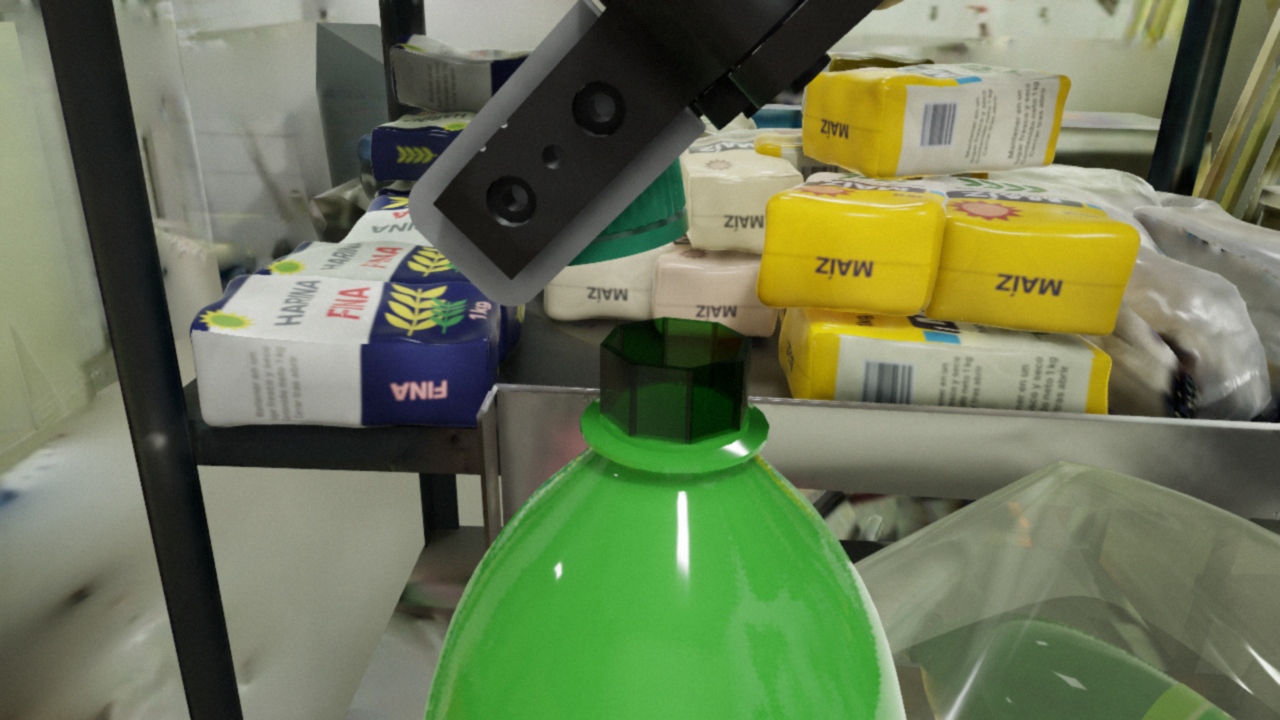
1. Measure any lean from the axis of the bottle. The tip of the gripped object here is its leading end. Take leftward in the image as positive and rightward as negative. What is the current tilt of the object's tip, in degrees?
-9°
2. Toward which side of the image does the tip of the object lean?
Right
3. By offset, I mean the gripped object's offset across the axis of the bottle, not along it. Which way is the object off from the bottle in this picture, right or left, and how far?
Left, 14.3 mm
